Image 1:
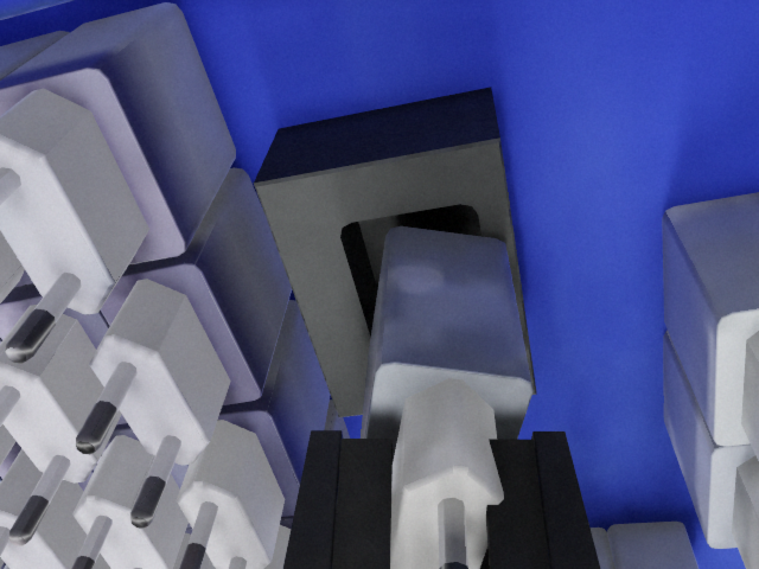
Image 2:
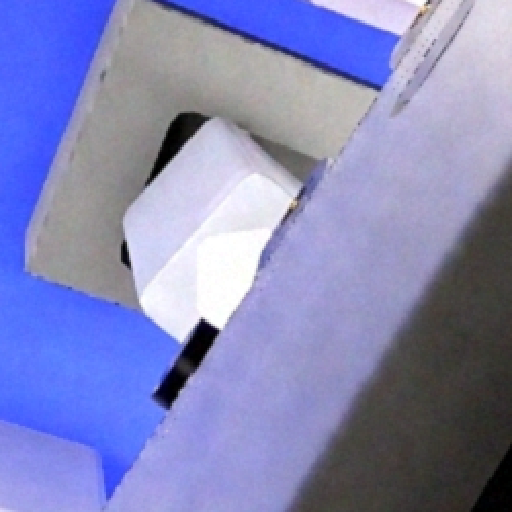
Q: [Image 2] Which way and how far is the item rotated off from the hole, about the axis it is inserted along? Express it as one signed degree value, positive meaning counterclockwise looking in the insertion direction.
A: -20°
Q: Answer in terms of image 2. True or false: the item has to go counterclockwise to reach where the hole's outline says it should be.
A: True.
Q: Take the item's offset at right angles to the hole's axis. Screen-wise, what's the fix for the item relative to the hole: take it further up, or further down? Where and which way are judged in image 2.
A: Take it further up on the screen.
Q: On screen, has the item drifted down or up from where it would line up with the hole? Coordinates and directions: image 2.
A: Down
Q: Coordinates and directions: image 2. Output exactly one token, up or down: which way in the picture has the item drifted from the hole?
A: down
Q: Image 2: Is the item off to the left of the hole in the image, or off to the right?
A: It's off to the left.
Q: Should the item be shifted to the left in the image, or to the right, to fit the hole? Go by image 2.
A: It should be shifted to the right.
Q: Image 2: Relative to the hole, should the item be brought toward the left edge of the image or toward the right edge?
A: It should be brought toward the right edge.
